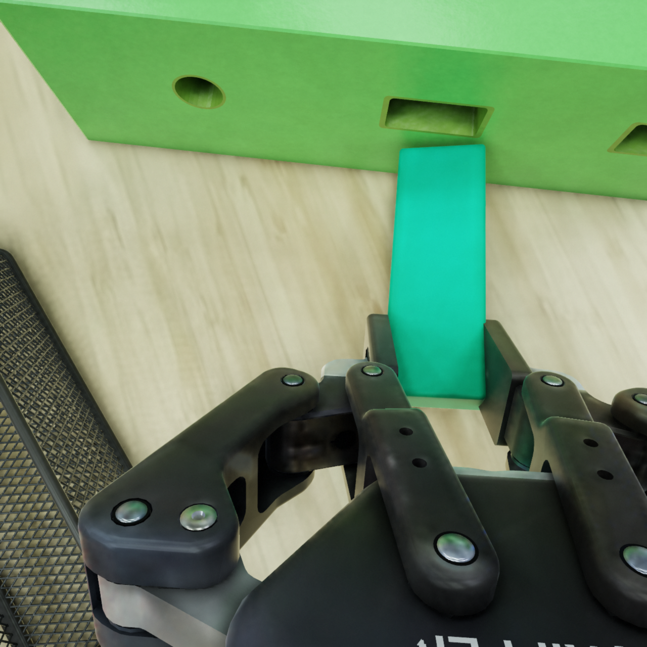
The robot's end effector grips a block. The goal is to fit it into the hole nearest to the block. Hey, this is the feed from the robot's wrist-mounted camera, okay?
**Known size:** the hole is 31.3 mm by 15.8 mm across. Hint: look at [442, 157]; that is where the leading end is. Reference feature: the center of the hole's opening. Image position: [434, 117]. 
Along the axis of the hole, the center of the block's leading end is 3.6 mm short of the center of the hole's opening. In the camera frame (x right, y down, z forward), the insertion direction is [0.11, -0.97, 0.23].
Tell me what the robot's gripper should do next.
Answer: Tilt the block's back end 9° away from the camera, pivoting on its leading end. Turn it 14° clockwise, as seen from its back end. Move the block 3.6 mm left and 18.6 mm towards the camera. Then push it straight in.
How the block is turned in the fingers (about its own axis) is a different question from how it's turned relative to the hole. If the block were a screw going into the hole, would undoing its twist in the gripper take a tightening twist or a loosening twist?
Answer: It would take a tightening twist of 13 degrees.
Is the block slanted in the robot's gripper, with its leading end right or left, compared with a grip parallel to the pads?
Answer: Right
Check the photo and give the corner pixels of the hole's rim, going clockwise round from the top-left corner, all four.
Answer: [390, 97], [488, 108], [474, 136], [384, 126]
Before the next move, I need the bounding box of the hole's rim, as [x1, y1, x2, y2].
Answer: [384, 97, 488, 136]
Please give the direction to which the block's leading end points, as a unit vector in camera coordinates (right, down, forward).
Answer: [0.11, -0.92, 0.38]
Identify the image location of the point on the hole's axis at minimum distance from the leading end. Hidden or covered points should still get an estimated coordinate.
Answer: [433, 127]
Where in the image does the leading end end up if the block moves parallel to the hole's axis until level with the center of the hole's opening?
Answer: [442, 148]
